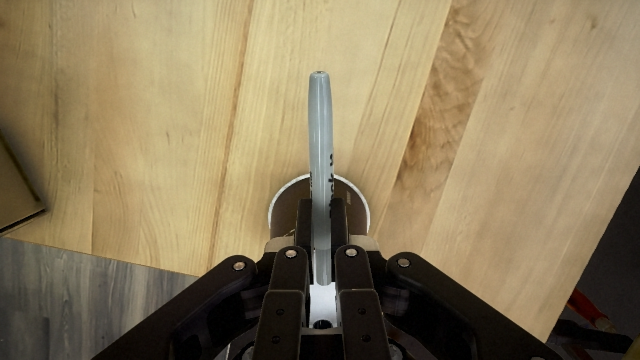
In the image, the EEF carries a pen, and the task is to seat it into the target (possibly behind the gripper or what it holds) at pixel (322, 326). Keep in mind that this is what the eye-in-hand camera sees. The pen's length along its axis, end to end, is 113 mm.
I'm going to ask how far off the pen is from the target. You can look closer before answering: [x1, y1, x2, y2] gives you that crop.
[220, 200, 380, 360]
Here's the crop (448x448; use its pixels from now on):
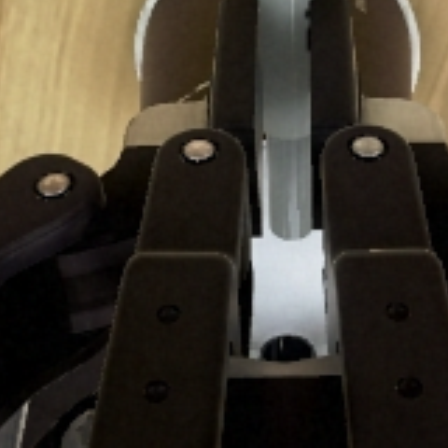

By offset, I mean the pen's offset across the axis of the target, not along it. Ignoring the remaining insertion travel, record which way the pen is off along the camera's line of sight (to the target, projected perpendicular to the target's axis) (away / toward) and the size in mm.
Toward, 4 mm

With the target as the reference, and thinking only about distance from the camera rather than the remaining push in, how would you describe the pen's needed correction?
Further from the camera

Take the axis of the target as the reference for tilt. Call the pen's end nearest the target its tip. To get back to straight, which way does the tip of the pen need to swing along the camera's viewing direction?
Toward the camera

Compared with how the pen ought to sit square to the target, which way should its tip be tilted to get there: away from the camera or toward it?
Toward it

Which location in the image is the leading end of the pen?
x=291, y=223

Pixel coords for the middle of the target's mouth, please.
x=287, y=353

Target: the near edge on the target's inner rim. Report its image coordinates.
x=288, y=371

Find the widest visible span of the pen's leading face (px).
45 px

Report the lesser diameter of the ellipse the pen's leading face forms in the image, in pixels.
33 px

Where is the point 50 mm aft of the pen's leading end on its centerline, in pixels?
x=286, y=13

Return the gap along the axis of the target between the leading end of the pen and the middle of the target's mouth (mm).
35 mm

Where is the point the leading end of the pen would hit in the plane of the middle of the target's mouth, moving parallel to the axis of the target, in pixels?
x=296, y=367
